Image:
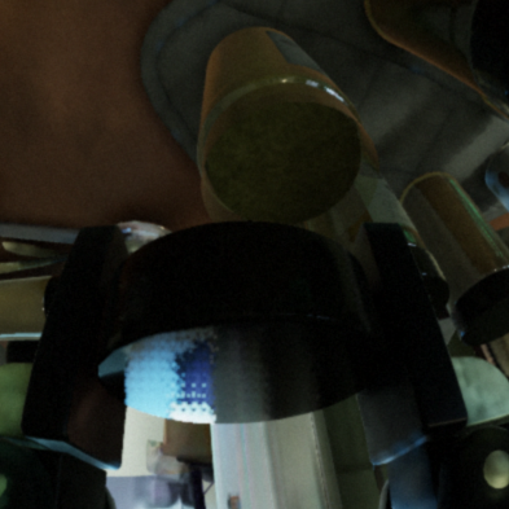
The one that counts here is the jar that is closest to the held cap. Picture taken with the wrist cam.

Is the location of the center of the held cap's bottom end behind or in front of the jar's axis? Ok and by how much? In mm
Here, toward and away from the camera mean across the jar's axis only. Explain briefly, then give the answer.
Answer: Leading end at (238, 314), jar at (286, 166)
Gap along the axis ≈ 37.4 mm
Pushed straight on, it lands at (230, 186)
Its miss has a component of 11.1 px away from the viewer
Scale that way ≈ 3.46 px/mm
Offset = 11.1 / 3.46 = 3.2 mm
So: behind, 3.2 mm
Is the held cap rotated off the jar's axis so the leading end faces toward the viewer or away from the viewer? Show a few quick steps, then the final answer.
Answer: Leading end at (238, 314)
10 mm back along its center line: (242, 369)
If it were straight, that would be at (242, 367)
The difference has a component of 2.0 px away from the viewer
At about 2.99 px/mm, that's 2.0 / 2.99 = 0.7 mm
Its tail end leans asin(0.7 / 10) = 4° that way, so its leading end points toward the viewer
So: toward
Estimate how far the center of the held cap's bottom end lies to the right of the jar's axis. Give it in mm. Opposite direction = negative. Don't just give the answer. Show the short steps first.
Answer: Leading end at (238, 314), jar at (286, 166)
Gap along the axis ≈ 37.4 mm
Pushed straight on, it lands at (230, 186)
Its miss has a component of 58.8 px to the left
Scale that way ≈ 4.16 px/mm
Offset = 58.8 / 4.16 = 14.1 mm
So: -14.1
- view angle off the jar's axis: 33 deg
